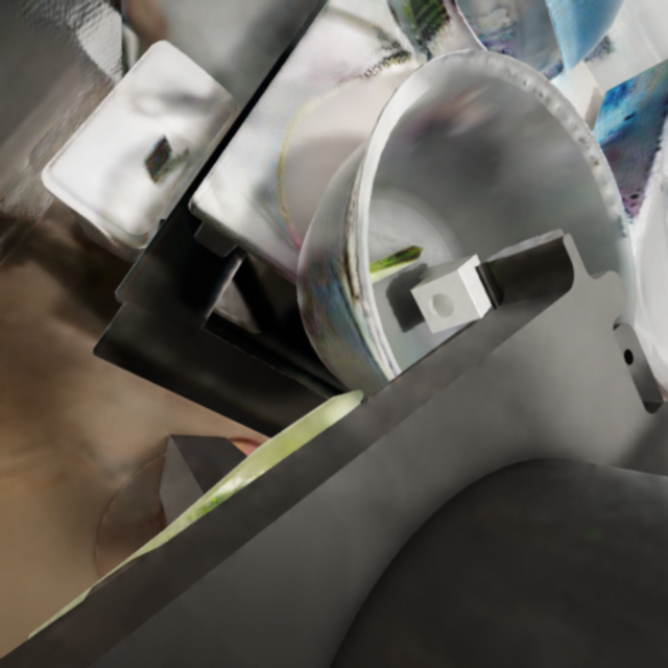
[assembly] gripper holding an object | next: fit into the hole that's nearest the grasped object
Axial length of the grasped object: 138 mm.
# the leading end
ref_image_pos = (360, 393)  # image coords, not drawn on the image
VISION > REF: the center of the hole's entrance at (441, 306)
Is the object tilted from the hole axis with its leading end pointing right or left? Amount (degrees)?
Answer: 4° right
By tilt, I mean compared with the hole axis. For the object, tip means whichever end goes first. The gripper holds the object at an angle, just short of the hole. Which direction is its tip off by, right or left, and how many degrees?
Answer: Right, 4 degrees
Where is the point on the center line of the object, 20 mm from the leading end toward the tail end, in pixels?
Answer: (334, 416)
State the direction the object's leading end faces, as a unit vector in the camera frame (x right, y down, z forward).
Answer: [0.62, -0.40, 0.68]
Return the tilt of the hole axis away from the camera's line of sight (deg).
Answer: 29
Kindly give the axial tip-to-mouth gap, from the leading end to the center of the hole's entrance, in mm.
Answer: 117.8
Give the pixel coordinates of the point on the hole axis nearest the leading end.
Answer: (352, 390)
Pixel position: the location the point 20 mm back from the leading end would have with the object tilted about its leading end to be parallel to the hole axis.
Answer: (336, 416)
